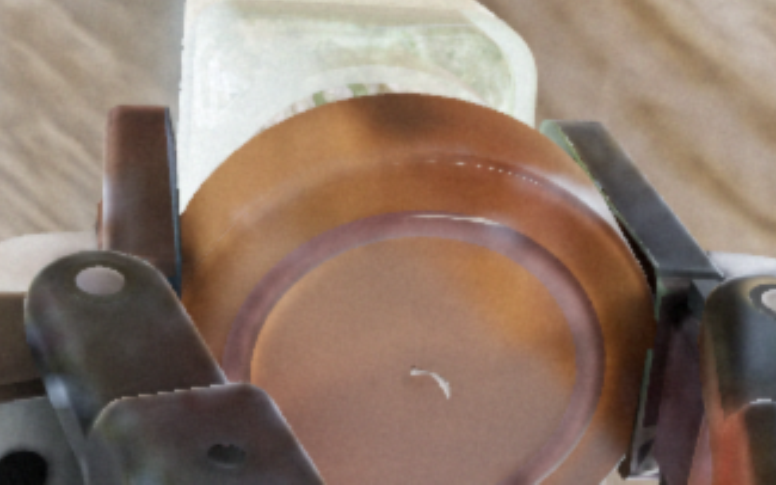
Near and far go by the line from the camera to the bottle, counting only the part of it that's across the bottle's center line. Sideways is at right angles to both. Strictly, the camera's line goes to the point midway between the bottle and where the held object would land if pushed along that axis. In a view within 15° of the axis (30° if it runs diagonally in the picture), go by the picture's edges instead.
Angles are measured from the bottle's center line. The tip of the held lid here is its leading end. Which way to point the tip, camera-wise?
Away from the camera.
